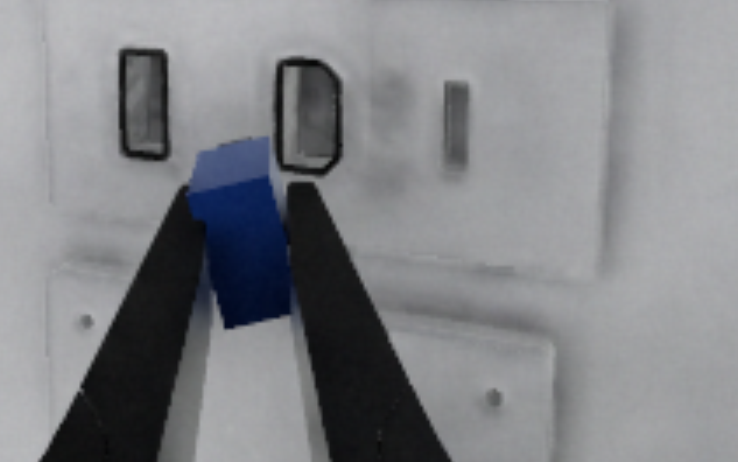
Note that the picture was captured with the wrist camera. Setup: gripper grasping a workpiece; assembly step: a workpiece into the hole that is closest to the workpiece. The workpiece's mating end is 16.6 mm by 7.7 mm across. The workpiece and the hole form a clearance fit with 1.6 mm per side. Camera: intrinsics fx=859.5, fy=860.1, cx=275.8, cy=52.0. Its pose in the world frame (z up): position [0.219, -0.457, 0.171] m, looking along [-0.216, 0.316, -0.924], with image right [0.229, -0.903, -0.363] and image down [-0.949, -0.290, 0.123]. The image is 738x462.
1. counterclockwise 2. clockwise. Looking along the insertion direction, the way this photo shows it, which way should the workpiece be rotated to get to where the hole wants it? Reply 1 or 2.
2

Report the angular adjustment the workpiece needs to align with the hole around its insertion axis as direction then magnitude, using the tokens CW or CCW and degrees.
CW 13

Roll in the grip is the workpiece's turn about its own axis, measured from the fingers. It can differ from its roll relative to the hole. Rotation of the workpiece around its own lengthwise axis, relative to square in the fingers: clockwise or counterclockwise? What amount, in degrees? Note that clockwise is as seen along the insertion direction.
counterclockwise, 13°

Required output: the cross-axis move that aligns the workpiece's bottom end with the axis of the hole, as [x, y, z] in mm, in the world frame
[6.4, 0.8, 0.0]

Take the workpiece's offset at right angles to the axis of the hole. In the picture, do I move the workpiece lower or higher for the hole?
Move it higher in the picture.

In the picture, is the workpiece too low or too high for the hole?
It's too low in the picture.

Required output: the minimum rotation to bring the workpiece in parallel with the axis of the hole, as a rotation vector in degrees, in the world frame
[-22, -1, 0]

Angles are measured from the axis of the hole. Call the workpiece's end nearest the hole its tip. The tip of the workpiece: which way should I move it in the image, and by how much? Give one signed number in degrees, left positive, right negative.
-21°

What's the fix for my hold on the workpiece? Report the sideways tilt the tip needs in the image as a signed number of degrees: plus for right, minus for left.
21°
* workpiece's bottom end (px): [251, 184]
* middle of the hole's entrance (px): [307, 117]
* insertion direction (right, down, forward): [0.36, -0.12, 0.92]
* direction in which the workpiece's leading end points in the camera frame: [0.00, -0.21, 0.98]
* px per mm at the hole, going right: 4.8
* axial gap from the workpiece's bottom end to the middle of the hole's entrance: 26.5 mm
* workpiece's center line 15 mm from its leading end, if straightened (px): [213, 210]
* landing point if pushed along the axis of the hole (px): [303, 149]
